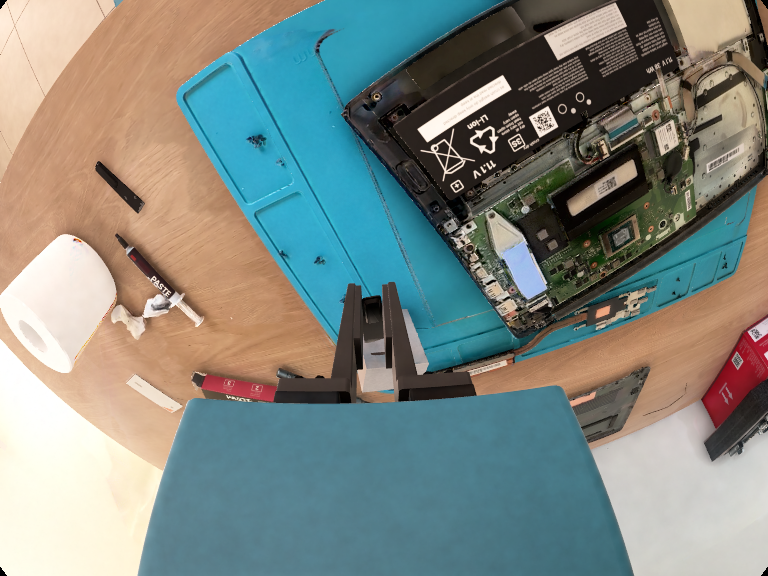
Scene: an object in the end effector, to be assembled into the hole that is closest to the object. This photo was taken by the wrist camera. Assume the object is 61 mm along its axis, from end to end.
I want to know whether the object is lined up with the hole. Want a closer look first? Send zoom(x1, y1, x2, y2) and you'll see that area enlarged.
zoom(310, 260, 430, 380)
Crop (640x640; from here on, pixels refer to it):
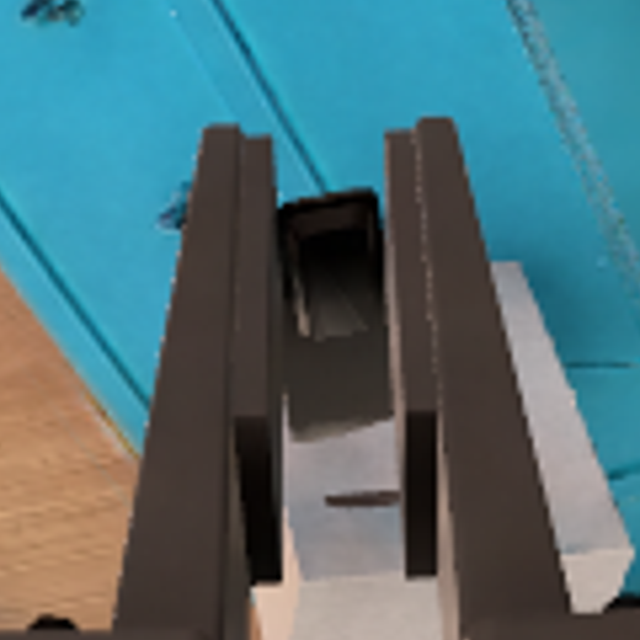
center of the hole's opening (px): x=382, y=498
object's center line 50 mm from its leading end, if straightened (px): x=403, y=128
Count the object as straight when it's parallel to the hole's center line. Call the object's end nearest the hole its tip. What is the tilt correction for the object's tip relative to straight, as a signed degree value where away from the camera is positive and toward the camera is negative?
-22°
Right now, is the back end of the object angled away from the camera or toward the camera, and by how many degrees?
Toward the camera, 22 degrees
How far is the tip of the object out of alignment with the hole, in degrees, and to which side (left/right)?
5 degrees, right
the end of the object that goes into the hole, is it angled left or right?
right
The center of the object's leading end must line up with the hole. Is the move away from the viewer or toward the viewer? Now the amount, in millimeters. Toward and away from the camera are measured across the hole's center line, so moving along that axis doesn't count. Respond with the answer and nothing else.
away, 2 mm
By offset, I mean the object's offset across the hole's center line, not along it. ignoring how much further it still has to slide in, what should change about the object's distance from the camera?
make it farther
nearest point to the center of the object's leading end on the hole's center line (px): x=397, y=432
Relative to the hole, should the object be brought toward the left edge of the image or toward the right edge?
It should be brought toward the right edge.
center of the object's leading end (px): x=346, y=431
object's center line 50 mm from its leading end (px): x=333, y=253
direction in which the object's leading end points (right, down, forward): [0.00, 0.51, 0.86]
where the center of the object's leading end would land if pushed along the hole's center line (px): x=333, y=497
